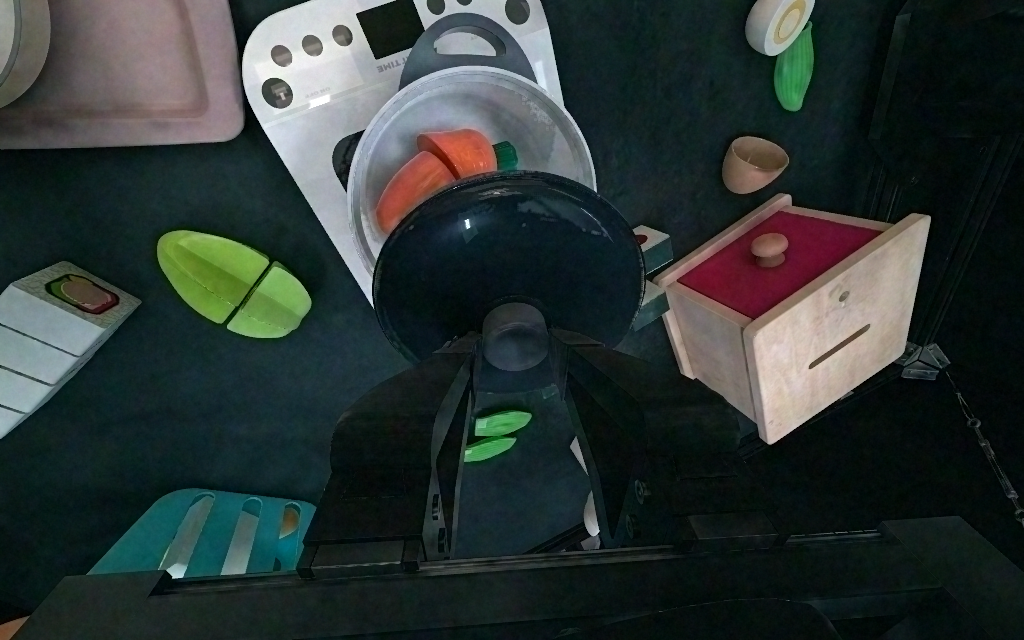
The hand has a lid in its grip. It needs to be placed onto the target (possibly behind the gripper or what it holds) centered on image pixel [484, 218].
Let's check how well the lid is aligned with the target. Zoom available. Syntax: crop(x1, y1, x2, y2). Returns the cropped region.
crop(190, 0, 820, 630)
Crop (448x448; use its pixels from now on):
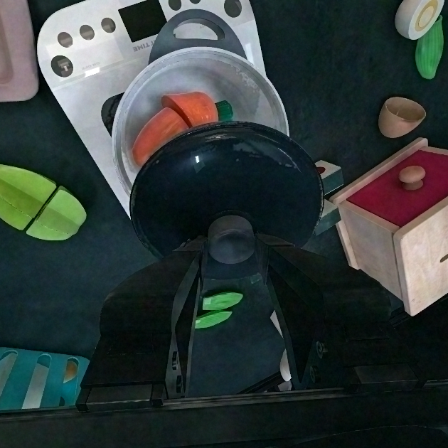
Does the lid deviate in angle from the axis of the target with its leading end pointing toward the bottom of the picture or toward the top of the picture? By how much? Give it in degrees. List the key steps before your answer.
Leading end at (228, 214)
20 mm back along its center line: (231, 236)
If it were straight, that would be at (239, 228)
The difference has a component of 7.2 px toward the bottom of the picture
At about 1.55 px/mm, that's 7.2 / 1.55 = 4.6 mm
Its rear end leans asin(4.6 / 20) = 13° that way, so its leading end points toward the top of the picture
=> 13° up
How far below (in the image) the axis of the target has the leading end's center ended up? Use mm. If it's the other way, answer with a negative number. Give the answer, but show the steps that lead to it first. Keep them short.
Leading end at (228, 214), target at (209, 155)
Gap along the axis ≈ 26.3 mm
Pushed straight on, it lands at (216, 199)
Its miss has a component of 44.5 px toward the bottom of the picture
Scale that way ≈ 1.43 px/mm
Offset = 44.5 / 1.43 = 31.1 mm
=> 31.1
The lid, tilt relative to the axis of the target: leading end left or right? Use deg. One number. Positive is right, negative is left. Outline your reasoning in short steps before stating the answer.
Leading end at (228, 214)
20 mm back along its center line: (231, 236)
If it were straight, that would be at (239, 228)
The difference has a component of 7.8 px left
At about 1.7 px/mm, that's 7.8 / 1.7 = 4.6 mm
Its rear end leans asin(4.6 / 20) = 13° that way, so its leading end points right
=> 13
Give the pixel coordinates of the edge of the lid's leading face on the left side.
(132, 213)
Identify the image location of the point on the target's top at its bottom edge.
(212, 233)
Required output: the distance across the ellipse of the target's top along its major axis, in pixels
189
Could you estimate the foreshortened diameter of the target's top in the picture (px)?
177
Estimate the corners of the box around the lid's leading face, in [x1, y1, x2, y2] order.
[132, 120, 320, 272]
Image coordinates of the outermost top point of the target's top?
(205, 46)
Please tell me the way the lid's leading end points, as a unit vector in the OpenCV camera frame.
[-0.08, -0.66, 0.75]
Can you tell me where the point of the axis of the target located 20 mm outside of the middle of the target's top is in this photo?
(218, 162)
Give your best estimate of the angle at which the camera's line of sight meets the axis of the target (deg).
19
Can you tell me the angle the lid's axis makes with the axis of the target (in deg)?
19
